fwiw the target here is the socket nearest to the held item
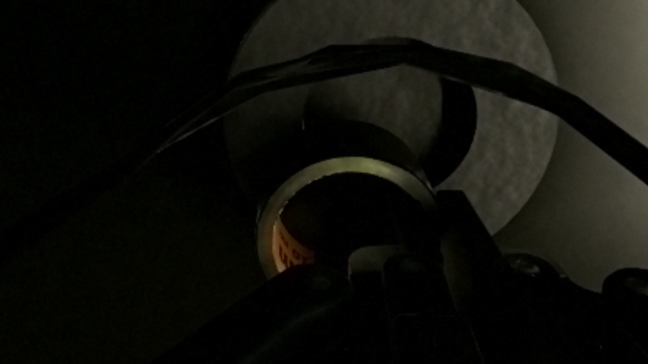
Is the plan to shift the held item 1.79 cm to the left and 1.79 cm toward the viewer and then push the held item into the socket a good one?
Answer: Not yet. That move goes the wrong way. Shift the held item 1.79 cm to the right and 1.79 cm toward the viewer. Then push it straight in.
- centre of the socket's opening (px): [389, 122]
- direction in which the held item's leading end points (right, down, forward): [0.04, -0.28, 0.96]
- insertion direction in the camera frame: [0.03, -0.25, 0.97]
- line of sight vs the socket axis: 19°
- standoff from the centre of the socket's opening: 0.15 cm
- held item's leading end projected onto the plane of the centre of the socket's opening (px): [342, 194]
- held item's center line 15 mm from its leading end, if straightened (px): [345, 220]
